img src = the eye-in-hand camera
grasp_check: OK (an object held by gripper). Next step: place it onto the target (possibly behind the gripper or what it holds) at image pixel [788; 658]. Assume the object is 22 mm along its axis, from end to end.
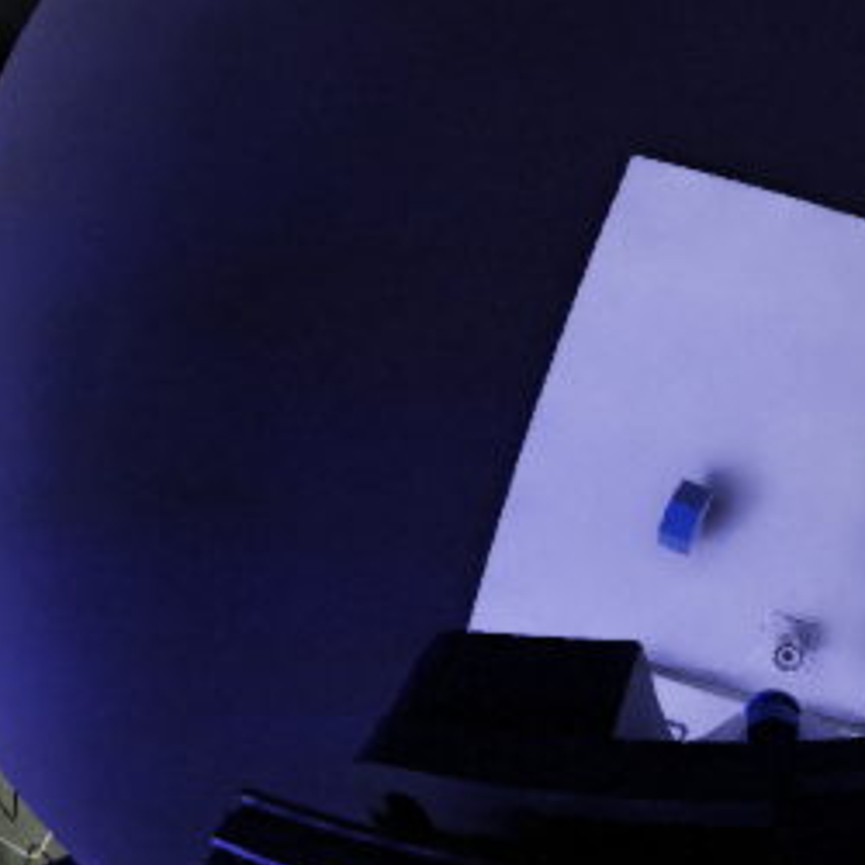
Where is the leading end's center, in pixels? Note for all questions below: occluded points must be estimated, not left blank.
[772, 712]
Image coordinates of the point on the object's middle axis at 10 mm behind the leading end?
[773, 732]
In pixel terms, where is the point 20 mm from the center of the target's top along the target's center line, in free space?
[790, 677]
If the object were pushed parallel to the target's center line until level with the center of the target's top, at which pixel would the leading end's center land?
[771, 683]
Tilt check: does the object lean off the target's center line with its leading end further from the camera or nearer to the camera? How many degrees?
Nearer, 9.6°
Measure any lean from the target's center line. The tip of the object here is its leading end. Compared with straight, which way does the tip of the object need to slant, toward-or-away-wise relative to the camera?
Away from the camera
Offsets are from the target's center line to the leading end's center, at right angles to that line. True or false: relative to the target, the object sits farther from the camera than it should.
True
